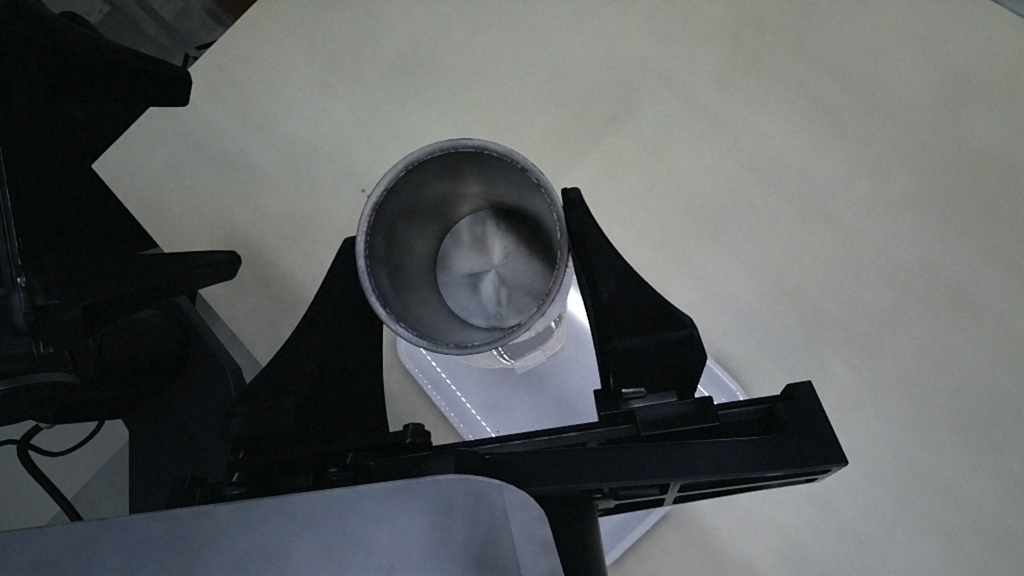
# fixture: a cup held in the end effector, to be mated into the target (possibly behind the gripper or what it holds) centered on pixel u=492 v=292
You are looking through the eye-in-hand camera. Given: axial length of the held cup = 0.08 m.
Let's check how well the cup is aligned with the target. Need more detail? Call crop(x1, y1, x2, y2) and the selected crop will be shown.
crop(340, 150, 650, 460)
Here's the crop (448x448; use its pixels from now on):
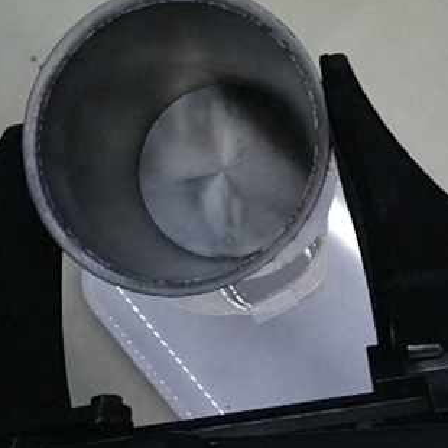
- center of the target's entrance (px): (221, 205)
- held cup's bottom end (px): (231, 175)
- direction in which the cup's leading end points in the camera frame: [0.14, 0.07, 0.99]
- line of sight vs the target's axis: 14 degrees

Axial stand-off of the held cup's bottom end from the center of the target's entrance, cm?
Can't tell exactly from nearly end-on: roughly 0.80 to 3.50 cm. A look from the side would help.
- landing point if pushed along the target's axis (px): (244, 193)

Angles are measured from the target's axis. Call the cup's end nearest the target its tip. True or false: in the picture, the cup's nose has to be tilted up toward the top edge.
False

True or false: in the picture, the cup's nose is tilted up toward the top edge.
True

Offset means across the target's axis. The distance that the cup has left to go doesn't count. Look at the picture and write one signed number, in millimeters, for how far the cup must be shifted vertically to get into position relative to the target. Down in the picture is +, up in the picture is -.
+4.3 mm

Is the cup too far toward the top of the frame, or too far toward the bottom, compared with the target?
Too far toward the top
